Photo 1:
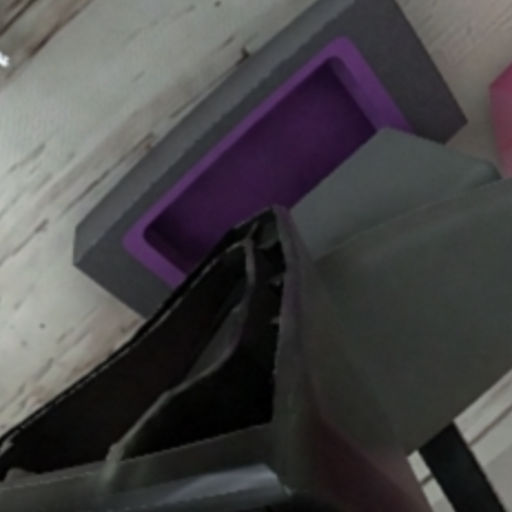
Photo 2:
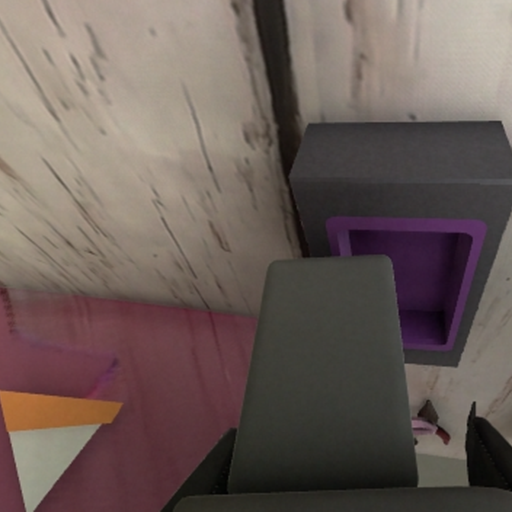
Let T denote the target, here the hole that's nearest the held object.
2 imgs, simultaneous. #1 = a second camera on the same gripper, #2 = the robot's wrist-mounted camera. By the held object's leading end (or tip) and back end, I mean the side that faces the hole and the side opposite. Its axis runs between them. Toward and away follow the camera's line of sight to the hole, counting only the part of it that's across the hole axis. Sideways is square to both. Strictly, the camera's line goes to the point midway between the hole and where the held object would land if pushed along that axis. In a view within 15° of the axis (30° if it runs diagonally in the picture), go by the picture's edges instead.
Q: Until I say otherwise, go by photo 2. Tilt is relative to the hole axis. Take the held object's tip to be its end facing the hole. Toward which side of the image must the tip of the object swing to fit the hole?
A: Right
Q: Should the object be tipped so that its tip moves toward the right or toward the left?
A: Its tip should move toward the right.
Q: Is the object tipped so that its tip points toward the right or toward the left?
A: Its tip points toward the left.
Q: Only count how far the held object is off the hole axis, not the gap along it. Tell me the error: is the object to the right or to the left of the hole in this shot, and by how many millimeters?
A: To the left, 22 millimeters
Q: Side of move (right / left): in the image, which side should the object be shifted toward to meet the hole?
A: Right
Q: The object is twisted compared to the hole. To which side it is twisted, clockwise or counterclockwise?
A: Clockwise
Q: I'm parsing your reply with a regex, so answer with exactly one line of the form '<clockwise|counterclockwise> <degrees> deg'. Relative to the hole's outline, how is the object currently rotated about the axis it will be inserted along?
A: clockwise 2 deg
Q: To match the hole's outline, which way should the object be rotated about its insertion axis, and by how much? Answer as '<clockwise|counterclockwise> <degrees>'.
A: counterclockwise 2
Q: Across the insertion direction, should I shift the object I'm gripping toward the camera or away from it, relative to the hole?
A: I should shift it toward the camera.
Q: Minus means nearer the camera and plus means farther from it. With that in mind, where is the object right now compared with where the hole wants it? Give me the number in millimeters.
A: +2 mm
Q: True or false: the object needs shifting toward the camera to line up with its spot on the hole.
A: True
